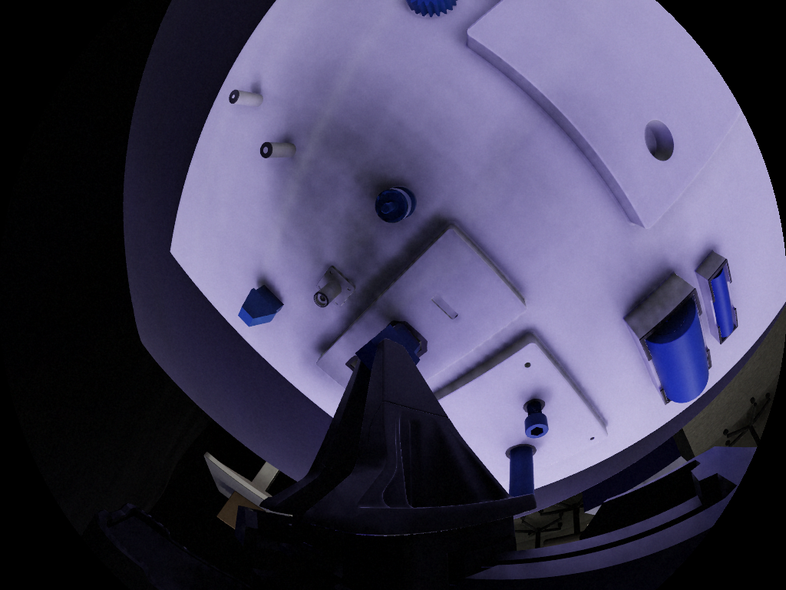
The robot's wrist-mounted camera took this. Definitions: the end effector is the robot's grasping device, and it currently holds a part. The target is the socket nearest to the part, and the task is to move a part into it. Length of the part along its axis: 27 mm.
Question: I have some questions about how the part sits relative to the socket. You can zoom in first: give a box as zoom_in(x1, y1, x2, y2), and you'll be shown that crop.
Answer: zoom_in(350, 280, 450, 380)
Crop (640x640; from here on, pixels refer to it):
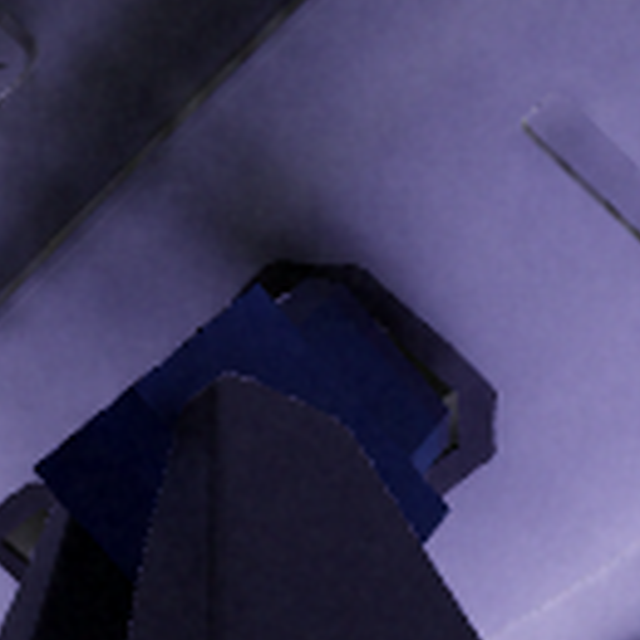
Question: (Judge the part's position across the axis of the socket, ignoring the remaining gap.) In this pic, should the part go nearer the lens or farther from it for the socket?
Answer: Farther
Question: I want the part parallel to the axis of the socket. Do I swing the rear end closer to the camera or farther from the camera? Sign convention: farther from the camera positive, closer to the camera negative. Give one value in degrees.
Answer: 1.1
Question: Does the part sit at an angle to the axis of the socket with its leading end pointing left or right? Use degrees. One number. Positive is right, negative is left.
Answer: 12.5
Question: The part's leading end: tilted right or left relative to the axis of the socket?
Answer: Right
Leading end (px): x=362, y=372
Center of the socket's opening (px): x=360, y=380
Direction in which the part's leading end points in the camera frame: [0.47, -0.31, 0.83]
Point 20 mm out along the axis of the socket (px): x=290, y=539
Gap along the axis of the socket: 0.29 cm
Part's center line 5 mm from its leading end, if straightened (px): x=346, y=409
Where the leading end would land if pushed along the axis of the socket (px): x=371, y=351
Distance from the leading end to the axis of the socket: 0.30 cm
